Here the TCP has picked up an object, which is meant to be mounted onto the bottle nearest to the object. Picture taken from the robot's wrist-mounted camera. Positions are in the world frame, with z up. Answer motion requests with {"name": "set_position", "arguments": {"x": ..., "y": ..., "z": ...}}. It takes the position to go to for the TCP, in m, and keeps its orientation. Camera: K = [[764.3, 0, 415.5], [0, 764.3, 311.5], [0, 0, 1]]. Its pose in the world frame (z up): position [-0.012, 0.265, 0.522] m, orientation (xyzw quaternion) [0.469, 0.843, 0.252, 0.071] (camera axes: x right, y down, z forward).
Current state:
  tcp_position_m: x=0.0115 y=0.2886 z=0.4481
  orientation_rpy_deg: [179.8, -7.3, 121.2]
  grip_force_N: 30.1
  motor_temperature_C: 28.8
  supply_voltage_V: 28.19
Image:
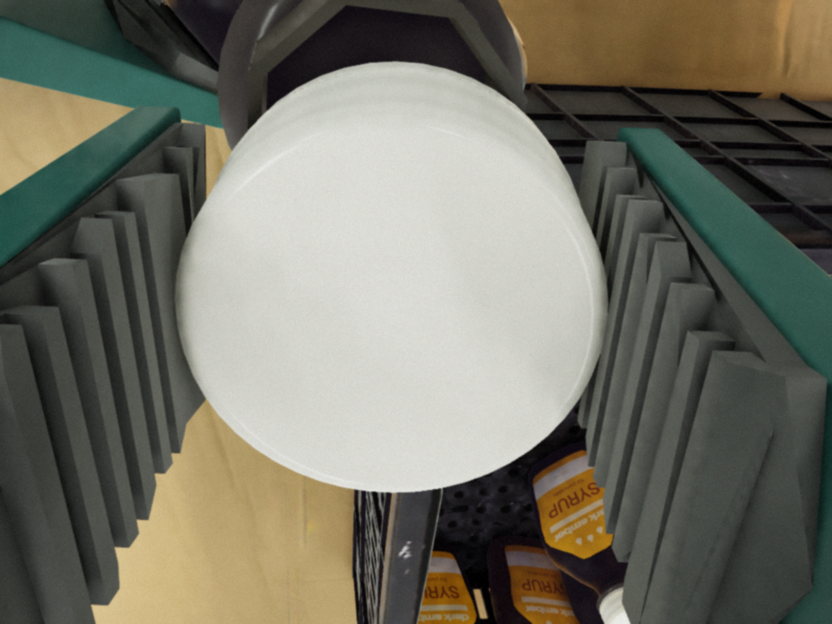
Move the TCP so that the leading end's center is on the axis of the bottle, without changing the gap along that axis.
{"name": "set_position", "arguments": {"x": 0.0046, "y": 0.2839, "z": 0.4481}}
